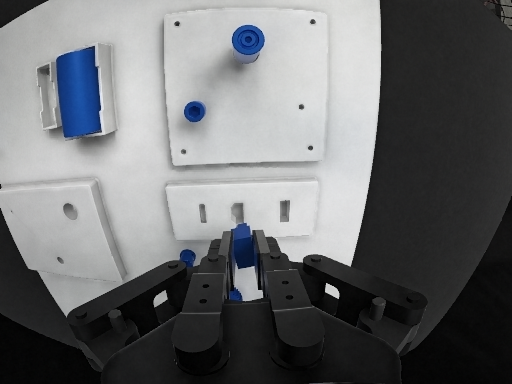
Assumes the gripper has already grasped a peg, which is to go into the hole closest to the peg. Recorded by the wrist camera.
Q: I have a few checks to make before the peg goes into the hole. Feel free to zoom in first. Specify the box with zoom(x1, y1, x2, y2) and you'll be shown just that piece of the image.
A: zoom(180, 180, 280, 280)
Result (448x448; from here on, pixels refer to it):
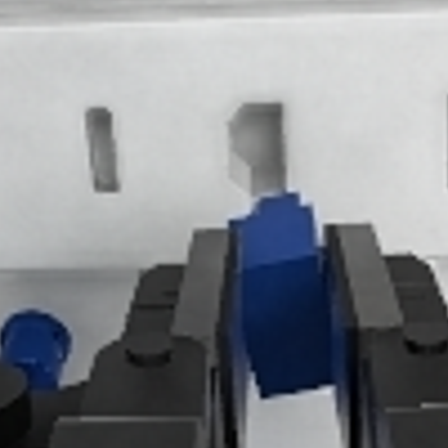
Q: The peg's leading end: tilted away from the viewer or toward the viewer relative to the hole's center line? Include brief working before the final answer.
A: If it were straight, the peg would be seen about 34° from end-on
It's seen about 27° from end-on
Its rear end leans 34 - 27 = 7° toward the viewer, so its leading end points away from the viewer
Answer: Away
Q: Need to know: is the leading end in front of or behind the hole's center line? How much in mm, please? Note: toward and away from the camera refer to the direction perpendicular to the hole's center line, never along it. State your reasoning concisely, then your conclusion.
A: Leading end at (283, 243), hole at (255, 151)
Gap along the axis ≈ 24.9 mm
Pushed straight in, it lands at (280, 163)
Its miss has a component of 12.1 px away from the viewer
Scale that way ≈ 5.0 px/mm
Offset = 12.1 / 5.0 = 2.4 mm
Answer: 2.4 mm behind
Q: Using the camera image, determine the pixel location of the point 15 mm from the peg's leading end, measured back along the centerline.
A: (285, 291)
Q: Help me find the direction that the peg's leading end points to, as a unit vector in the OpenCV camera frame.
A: [-0.07, -0.30, 0.95]
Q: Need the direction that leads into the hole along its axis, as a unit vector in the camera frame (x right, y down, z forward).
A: [-0.06, -0.41, 0.91]
